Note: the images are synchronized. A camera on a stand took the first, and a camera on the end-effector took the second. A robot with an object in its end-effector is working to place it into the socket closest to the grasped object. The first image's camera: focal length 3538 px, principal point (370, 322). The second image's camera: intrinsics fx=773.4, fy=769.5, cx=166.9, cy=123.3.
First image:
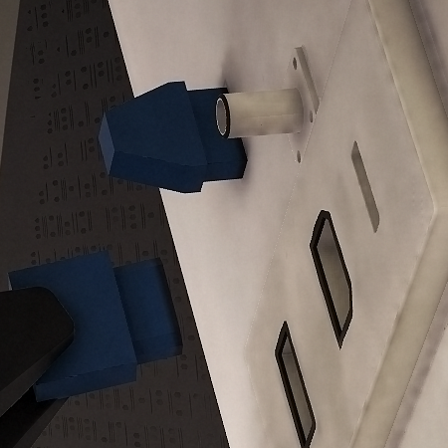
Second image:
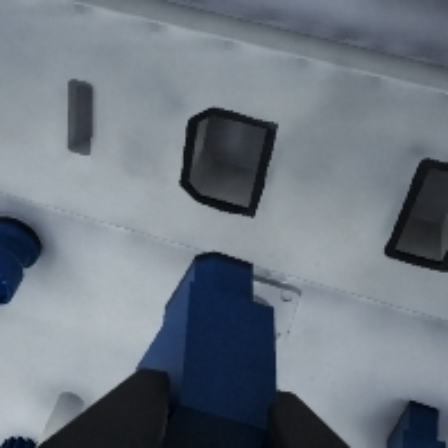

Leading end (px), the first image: (171, 304)
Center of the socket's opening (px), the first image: (332, 273)
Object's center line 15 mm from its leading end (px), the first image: (87, 323)
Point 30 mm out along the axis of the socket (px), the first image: (168, 289)
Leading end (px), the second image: (204, 289)
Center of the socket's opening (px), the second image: (224, 162)
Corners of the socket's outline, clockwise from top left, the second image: (199, 111), (267, 128), (248, 210), (186, 193)
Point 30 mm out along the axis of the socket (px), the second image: (178, 289)
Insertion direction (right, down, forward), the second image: [0.28, -0.59, 0.76]
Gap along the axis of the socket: 29.1 mm
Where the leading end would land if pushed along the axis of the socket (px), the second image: (245, 165)
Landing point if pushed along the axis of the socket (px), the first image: (329, 288)

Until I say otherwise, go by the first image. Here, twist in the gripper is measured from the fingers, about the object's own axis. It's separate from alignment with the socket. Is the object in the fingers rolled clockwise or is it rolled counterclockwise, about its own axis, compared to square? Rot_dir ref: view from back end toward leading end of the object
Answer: Clockwise

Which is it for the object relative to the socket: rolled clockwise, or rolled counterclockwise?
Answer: Clockwise

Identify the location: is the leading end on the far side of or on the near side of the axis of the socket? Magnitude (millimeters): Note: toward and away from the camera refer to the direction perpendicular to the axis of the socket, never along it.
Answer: Far side, 2.8 mm

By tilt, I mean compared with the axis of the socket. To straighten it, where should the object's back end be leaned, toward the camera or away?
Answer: It should be leaned toward the camera.

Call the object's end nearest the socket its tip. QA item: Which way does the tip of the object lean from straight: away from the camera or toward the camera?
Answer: The tip leans 9° toward the camera.

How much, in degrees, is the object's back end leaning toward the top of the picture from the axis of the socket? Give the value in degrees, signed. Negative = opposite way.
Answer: -7

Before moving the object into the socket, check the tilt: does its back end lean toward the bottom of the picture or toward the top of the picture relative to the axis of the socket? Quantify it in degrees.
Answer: Down, 7°

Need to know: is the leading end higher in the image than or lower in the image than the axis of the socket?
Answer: Lower

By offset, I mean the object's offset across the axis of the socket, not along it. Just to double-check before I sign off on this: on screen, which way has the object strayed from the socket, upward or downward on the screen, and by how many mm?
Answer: Downward, 2.5 mm
